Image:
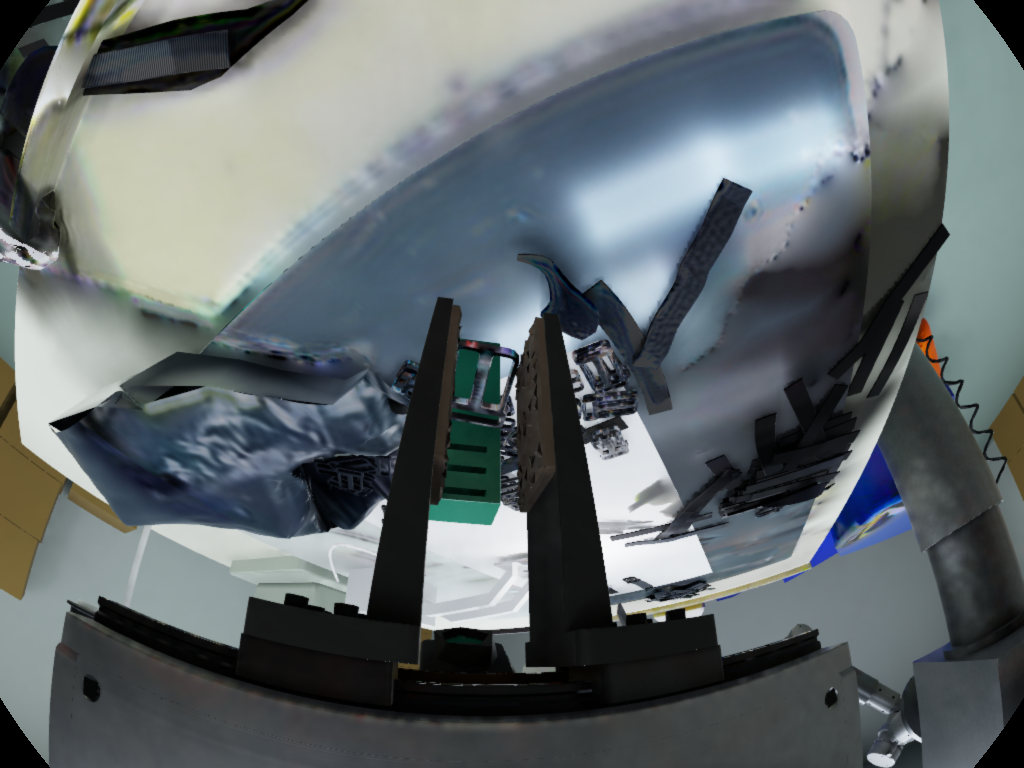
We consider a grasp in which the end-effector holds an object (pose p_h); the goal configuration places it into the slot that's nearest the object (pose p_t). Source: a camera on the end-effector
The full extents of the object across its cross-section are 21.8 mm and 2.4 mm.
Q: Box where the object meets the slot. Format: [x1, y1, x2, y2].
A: [350, 330, 530, 510]
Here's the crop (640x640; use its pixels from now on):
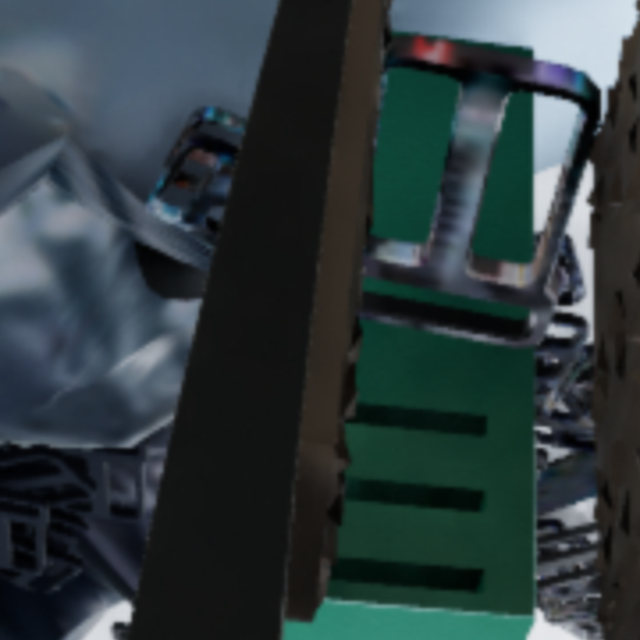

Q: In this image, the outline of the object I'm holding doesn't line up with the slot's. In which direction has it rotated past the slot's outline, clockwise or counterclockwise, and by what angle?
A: Clockwise, 5°.

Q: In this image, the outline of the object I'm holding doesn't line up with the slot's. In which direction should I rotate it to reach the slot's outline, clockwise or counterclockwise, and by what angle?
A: Counterclockwise, 5°.

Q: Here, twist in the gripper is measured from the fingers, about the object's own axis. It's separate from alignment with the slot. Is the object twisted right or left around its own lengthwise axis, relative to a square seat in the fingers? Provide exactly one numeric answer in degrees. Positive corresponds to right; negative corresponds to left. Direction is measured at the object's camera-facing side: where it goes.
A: -5

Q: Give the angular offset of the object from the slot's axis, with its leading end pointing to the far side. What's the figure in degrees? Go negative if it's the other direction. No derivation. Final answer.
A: -1

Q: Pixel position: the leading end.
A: (431, 324)

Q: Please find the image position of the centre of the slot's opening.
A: (389, 492)

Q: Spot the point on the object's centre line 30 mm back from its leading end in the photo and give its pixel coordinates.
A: (479, 109)

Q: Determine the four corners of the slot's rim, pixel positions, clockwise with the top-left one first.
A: (294, 471), (485, 490), (485, 512), (292, 494)

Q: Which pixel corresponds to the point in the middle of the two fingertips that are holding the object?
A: (500, 42)

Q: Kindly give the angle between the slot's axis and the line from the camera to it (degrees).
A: 29°

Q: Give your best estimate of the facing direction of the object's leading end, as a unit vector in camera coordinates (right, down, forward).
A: [-0.20, 0.65, 0.73]

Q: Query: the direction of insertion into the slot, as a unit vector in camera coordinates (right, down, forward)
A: [-0.20, 0.64, 0.74]

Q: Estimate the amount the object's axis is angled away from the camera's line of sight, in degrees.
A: 37°

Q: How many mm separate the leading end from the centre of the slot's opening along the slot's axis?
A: 33.9 mm

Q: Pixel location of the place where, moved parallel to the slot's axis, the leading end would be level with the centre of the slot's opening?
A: (397, 491)

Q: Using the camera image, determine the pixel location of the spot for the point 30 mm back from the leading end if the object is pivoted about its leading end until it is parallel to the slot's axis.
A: (477, 111)
